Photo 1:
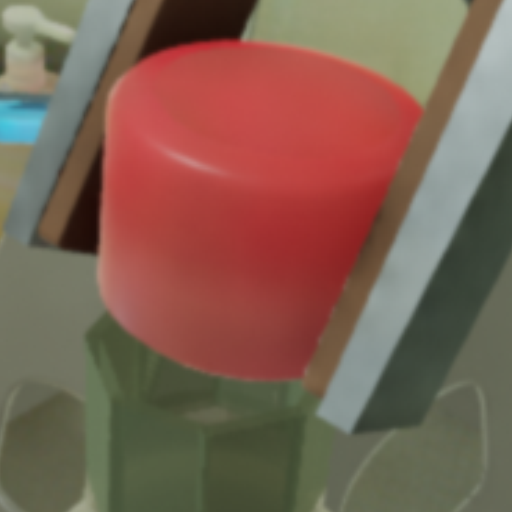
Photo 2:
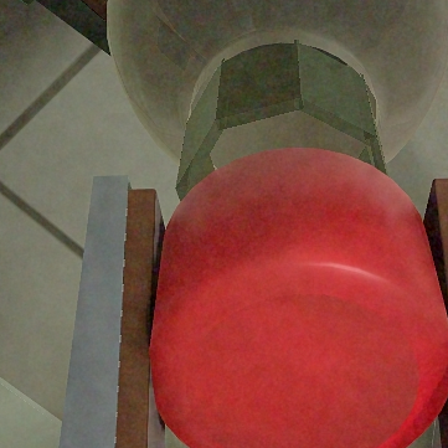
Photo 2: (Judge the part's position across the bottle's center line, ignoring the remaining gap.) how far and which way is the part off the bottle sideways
0.8 mm right
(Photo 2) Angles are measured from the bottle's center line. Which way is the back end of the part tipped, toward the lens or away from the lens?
Away from the lens
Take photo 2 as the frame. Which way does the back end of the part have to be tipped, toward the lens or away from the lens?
Toward the lens
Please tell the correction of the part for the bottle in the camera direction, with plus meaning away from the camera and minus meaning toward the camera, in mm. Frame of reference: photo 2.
-6.3 mm
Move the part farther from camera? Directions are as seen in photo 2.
No
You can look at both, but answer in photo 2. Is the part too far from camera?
Yes
